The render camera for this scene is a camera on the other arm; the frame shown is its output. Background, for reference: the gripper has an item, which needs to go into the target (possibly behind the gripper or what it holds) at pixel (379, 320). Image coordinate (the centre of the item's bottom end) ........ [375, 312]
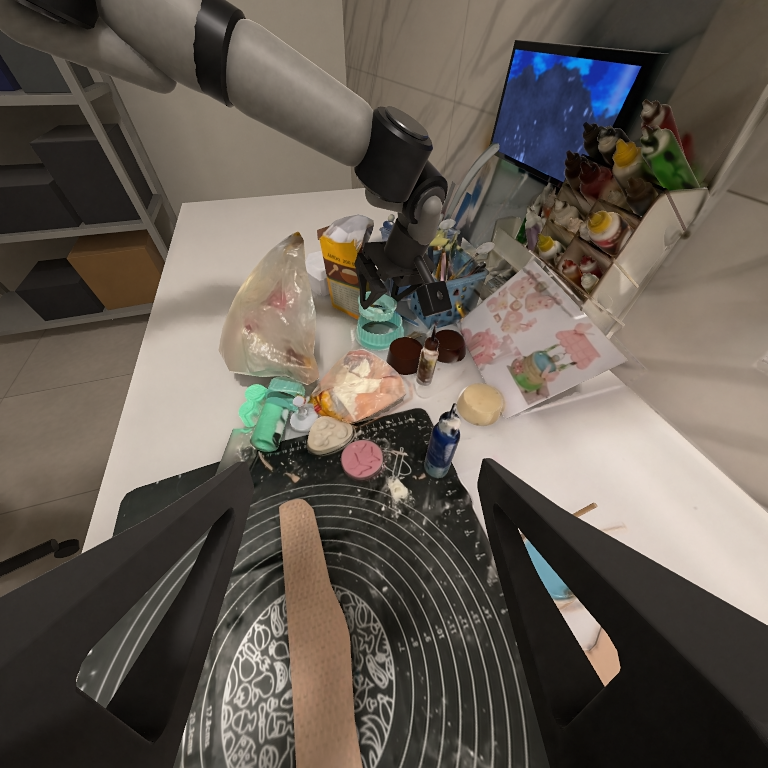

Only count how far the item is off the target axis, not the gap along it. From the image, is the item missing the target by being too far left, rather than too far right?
Yes
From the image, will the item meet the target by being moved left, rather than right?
No
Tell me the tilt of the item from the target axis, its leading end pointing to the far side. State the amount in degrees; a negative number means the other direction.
-7
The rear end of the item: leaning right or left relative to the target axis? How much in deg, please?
right, 8°
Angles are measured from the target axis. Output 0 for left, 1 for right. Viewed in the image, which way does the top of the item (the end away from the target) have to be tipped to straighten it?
0
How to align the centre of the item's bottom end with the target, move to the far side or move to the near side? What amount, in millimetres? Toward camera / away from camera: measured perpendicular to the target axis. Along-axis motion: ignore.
Can't tell exactly from this view: somewhere between 19.0 mm to the near side and 6.0 mm to the near side. I'd look again from closer, or from another side.
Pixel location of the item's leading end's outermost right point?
[393, 314]
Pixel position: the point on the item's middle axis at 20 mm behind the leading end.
[377, 302]
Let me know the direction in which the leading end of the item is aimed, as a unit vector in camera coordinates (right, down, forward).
[-0.16, 0.74, 0.66]
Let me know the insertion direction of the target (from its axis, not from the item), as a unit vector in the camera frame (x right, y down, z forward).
[-0.02, 0.65, 0.76]
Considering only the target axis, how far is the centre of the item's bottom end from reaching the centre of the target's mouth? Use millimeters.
9.3 mm
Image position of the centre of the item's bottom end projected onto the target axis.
[379, 316]
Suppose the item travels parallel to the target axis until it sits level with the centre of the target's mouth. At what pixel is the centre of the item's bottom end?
[375, 316]
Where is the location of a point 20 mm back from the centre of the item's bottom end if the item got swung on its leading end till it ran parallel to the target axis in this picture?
[376, 303]
